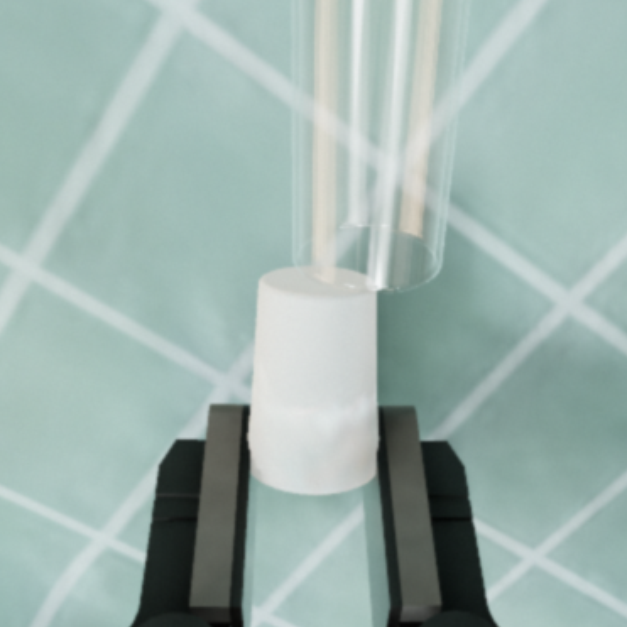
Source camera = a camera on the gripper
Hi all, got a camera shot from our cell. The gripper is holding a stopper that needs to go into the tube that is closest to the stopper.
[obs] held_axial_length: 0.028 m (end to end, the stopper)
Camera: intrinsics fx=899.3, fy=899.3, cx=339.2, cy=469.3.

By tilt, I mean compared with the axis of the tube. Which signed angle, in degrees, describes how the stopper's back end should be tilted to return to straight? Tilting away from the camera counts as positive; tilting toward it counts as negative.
+12°

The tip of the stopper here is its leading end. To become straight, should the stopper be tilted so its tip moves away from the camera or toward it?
It should be tilted so its tip moves toward the camera.

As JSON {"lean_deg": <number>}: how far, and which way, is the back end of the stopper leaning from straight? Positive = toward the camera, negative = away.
{"lean_deg": 12}

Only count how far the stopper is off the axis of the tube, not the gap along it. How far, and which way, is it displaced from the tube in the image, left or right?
6.5 mm left
